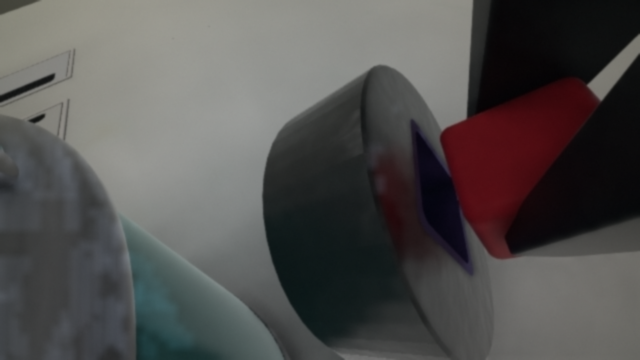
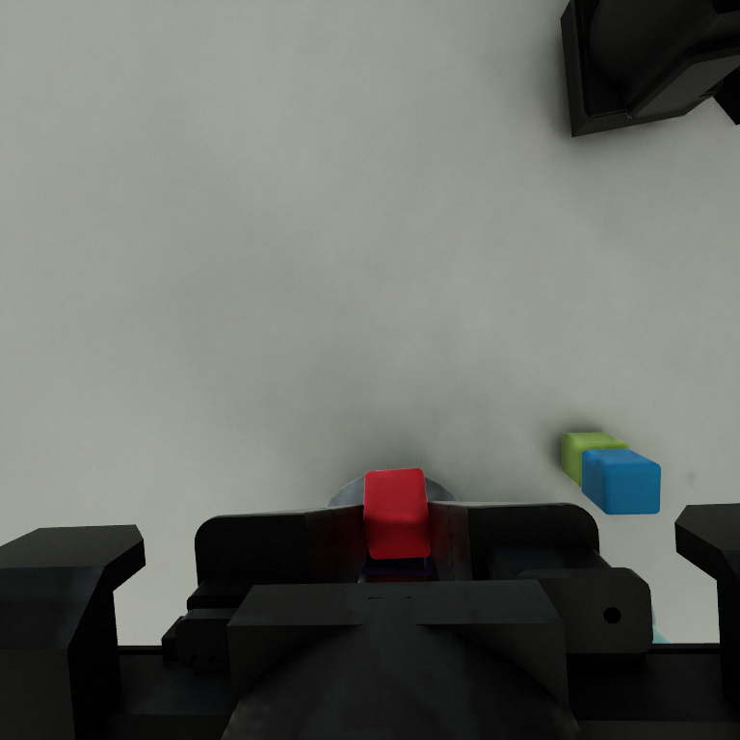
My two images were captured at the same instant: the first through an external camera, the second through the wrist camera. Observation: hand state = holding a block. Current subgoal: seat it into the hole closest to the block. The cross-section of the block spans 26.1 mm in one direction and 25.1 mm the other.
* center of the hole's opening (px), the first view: [442, 196]
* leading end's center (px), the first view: [463, 196]
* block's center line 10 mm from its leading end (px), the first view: [511, 182]
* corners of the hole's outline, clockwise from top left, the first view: [414, 126], [454, 182], [470, 266], [423, 218]
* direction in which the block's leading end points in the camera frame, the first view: [-0.79, 0.34, 0.51]
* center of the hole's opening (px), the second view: [394, 536]
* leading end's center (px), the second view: [399, 531]
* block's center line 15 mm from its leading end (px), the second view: [396, 510]
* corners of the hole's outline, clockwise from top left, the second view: [366, 507], [423, 509], [427, 570], [362, 567]
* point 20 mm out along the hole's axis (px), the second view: [395, 510]
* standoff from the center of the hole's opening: 5.0 mm
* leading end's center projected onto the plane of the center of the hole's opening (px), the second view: [399, 537]
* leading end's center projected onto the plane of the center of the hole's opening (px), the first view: [442, 201]
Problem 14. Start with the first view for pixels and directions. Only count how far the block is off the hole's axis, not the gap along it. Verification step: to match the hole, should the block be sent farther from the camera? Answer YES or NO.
YES
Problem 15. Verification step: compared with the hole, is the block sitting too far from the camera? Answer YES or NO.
NO
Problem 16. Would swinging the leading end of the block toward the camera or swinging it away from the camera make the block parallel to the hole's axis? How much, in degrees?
5 deg away
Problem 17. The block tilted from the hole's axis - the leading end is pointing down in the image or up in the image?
down
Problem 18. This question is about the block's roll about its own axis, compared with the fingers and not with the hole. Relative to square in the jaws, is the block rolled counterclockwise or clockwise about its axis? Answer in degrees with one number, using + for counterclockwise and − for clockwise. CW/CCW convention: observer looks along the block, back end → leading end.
1
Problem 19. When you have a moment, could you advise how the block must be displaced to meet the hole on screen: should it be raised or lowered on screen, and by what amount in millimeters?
Raised, 1.3 mm
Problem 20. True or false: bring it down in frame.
False
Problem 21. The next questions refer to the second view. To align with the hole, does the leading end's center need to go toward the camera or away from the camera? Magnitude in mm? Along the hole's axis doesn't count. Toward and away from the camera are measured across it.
0.4 mm away
